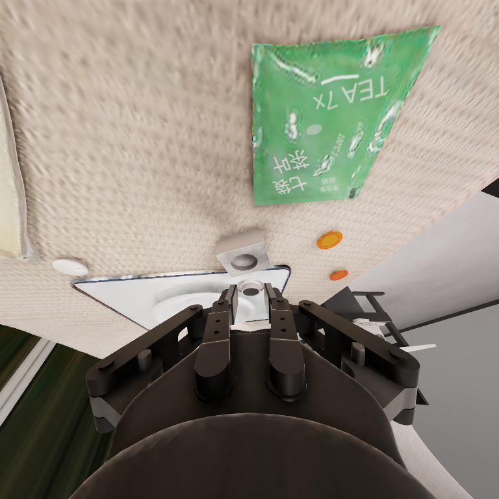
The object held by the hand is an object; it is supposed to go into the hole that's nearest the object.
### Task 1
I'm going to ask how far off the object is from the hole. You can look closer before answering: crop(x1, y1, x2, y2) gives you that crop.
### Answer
crop(210, 200, 310, 300)
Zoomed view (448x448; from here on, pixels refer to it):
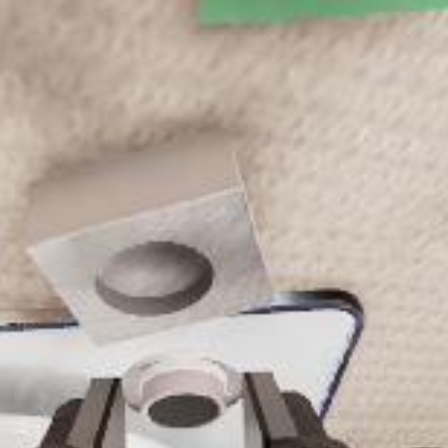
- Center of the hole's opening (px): (154, 281)
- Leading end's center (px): (181, 369)
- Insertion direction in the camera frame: [-0.10, -0.73, 0.68]
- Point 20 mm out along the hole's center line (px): (161, 349)
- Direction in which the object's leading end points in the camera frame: [-0.04, -0.73, 0.68]
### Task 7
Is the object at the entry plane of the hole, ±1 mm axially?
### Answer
No
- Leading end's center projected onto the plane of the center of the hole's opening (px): (172, 293)
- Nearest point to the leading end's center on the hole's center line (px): (162, 359)
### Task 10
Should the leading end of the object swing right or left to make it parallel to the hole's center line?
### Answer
Left
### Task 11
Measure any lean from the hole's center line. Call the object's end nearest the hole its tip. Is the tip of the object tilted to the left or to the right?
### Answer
The tip is tilted to the right.
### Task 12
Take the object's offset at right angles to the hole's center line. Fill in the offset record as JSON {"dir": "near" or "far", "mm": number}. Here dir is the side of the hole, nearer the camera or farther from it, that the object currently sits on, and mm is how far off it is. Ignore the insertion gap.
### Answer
{"dir": "far", "mm": 5.7}
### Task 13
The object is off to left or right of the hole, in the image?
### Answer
Right
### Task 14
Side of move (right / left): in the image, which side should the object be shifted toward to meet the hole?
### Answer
Left
